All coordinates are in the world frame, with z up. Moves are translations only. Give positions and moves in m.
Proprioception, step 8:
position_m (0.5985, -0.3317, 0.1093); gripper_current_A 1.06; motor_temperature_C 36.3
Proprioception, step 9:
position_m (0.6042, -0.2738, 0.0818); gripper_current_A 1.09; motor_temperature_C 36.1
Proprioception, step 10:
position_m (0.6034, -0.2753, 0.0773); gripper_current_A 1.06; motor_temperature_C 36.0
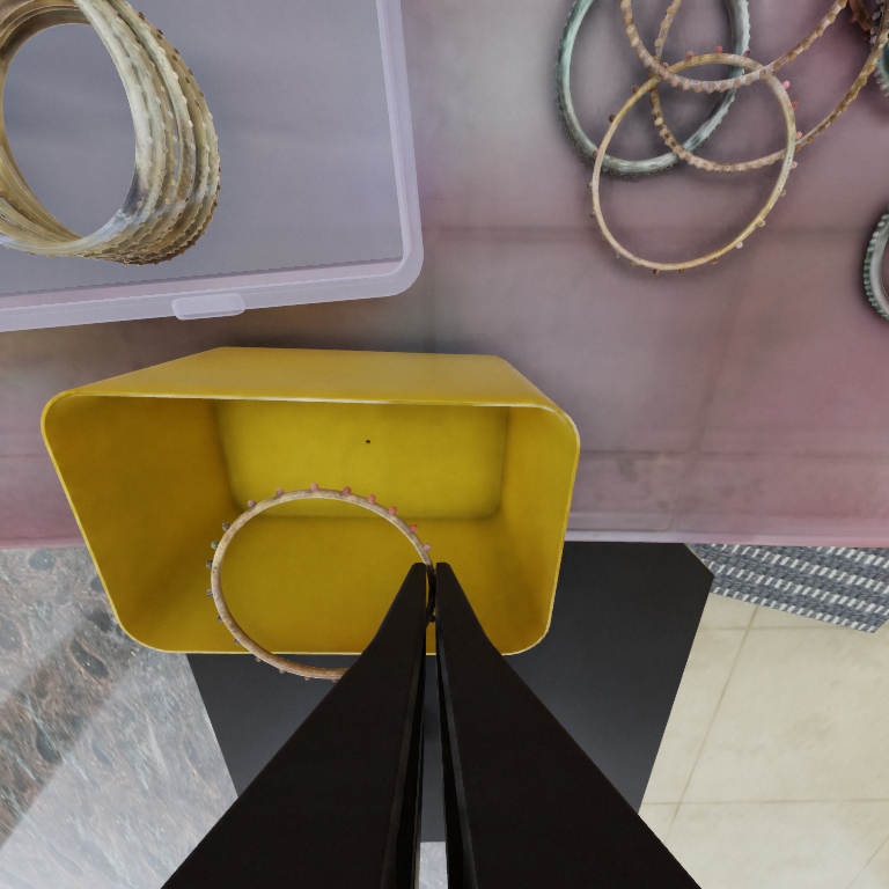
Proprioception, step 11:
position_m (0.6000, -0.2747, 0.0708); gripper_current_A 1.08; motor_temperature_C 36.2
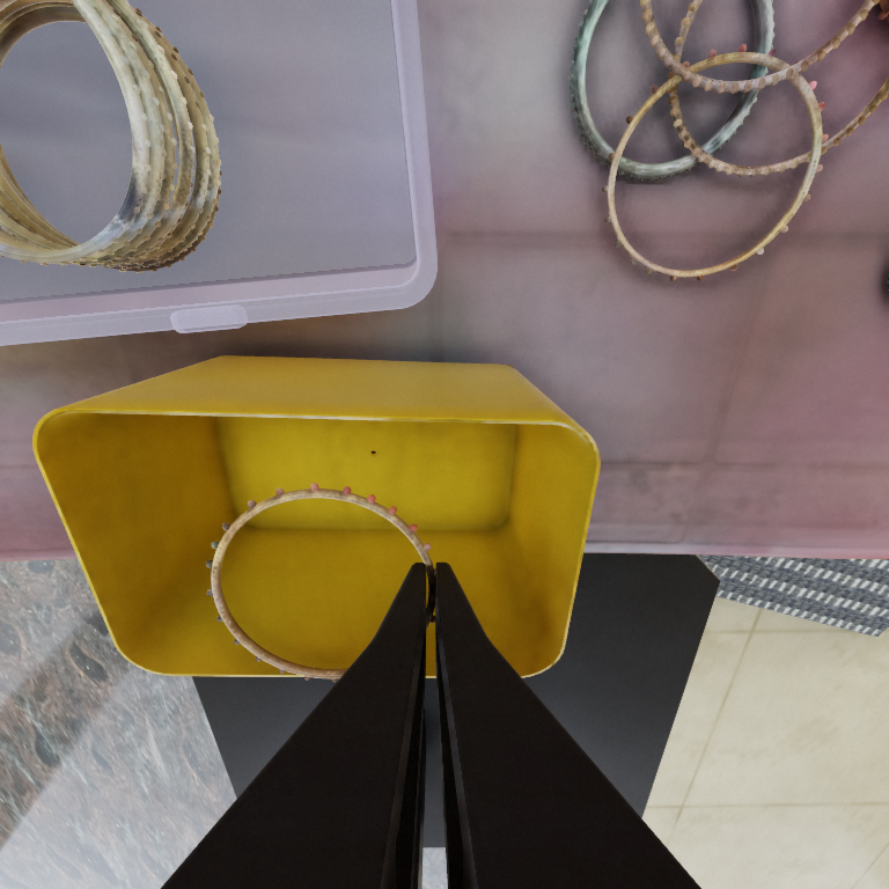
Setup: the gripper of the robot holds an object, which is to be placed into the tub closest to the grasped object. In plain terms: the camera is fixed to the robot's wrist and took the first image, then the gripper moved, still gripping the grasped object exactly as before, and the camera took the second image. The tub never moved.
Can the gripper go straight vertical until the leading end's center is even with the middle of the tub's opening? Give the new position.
(0.6000, -0.2747, 0.0672)
